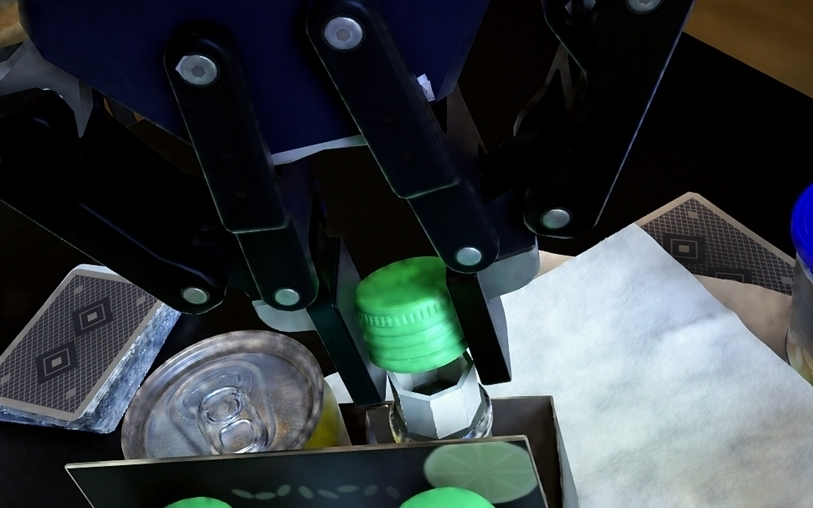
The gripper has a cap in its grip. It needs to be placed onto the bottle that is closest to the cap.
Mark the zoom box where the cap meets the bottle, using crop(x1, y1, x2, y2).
crop(320, 230, 530, 440)
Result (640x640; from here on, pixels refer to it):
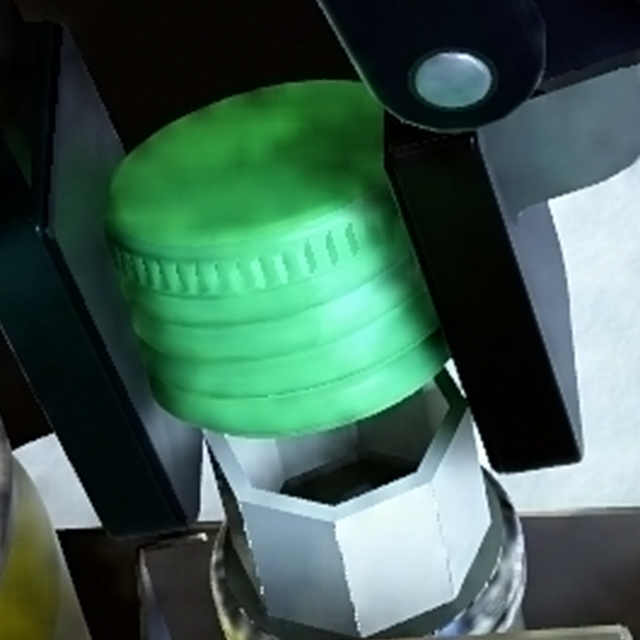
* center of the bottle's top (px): (334, 419)
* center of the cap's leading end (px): (317, 352)
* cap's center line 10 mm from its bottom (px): (283, 238)
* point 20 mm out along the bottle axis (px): (292, 236)
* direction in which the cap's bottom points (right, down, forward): [0.25, 0.88, 0.41]
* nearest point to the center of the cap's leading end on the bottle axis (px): (319, 352)
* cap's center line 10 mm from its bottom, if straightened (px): (295, 259)
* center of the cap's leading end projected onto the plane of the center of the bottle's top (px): (332, 419)

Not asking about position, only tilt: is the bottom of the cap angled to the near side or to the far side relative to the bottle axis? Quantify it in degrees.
17.0 degrees to the near side

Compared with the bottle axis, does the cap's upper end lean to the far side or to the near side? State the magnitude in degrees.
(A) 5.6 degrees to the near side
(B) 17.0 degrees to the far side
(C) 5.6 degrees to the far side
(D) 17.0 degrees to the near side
B

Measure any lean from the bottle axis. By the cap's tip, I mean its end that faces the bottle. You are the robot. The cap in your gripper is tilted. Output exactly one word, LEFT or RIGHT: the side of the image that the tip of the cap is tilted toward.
RIGHT
